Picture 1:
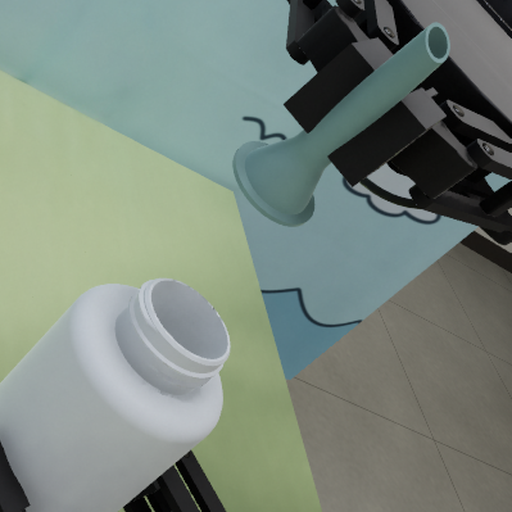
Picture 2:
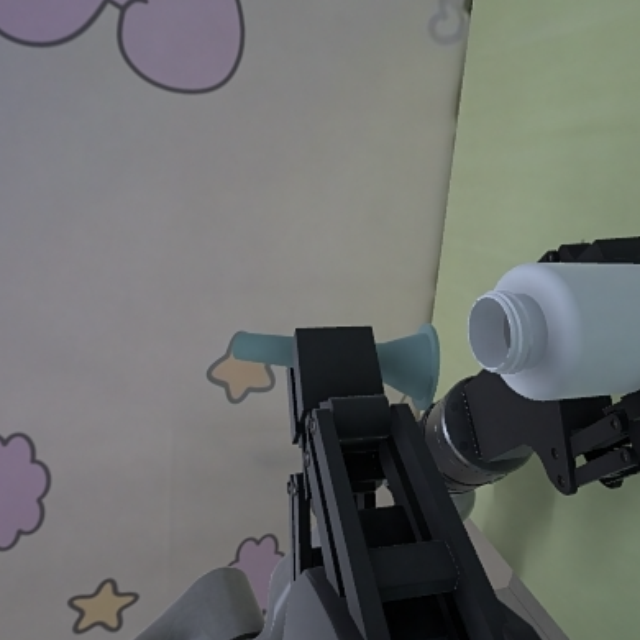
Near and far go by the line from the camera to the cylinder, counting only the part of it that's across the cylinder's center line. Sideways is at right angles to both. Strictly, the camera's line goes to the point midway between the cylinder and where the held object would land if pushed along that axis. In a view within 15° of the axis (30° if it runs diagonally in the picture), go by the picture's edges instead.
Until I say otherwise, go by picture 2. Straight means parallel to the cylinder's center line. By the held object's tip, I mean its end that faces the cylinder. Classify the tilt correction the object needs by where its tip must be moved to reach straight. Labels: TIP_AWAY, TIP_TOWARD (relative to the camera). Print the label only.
TIP_AWAY
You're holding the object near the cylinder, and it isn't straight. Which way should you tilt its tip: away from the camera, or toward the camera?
away
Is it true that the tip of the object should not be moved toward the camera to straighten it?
Yes
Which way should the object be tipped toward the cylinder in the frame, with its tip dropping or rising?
rising
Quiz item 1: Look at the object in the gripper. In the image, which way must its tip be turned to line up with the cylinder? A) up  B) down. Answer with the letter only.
A
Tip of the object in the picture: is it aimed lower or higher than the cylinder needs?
lower
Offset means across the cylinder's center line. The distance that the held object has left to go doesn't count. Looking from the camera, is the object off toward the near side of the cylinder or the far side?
Near side
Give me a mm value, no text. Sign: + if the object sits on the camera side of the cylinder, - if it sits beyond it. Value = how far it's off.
14.8
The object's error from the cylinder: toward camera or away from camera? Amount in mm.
Toward camera, 14.8 mm.
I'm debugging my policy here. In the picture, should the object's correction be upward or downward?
Upward
